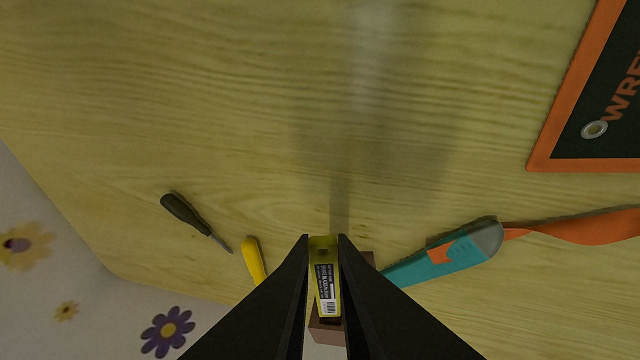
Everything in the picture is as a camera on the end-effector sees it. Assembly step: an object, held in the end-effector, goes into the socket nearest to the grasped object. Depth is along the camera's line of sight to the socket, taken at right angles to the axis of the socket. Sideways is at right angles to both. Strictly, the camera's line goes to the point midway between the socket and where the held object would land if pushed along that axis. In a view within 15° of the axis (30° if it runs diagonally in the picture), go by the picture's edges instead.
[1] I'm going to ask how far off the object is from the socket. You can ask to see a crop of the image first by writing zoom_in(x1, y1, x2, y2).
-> zoom_in(270, 260, 370, 360)
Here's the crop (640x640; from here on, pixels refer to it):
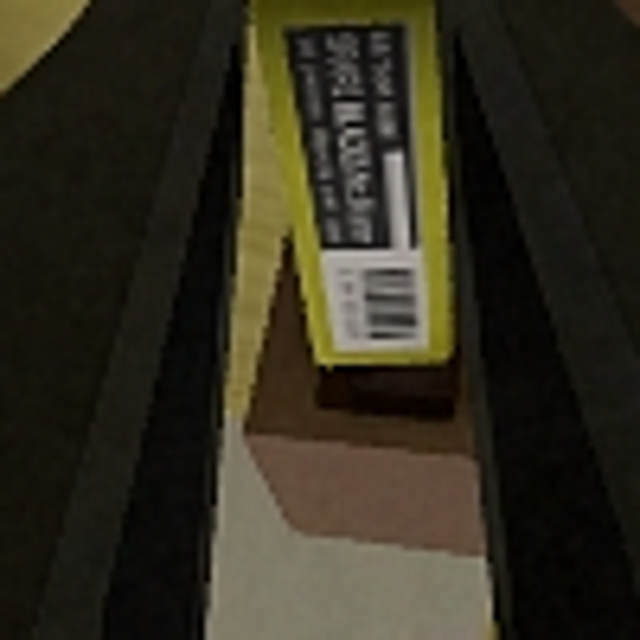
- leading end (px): (382, 330)
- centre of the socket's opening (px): (388, 376)
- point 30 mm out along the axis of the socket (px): (332, 238)
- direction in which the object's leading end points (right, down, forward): [0.07, 0.74, 0.67]
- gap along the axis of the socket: 3 mm
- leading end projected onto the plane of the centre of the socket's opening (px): (387, 341)
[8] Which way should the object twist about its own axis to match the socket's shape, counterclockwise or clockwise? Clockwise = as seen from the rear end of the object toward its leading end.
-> clockwise
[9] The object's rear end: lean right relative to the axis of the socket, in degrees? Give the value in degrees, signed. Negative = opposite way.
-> +5
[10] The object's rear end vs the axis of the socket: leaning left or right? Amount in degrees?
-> right, 5°
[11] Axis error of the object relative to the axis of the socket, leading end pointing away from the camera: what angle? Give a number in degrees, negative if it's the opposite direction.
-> +14
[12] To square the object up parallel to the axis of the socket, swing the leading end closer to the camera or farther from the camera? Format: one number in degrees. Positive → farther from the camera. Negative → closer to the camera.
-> -14
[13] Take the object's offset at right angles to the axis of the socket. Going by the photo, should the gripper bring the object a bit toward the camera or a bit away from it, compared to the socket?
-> A bit toward the camera, 4 mm.
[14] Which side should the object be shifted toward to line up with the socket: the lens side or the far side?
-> the lens side
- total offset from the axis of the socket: 4 mm
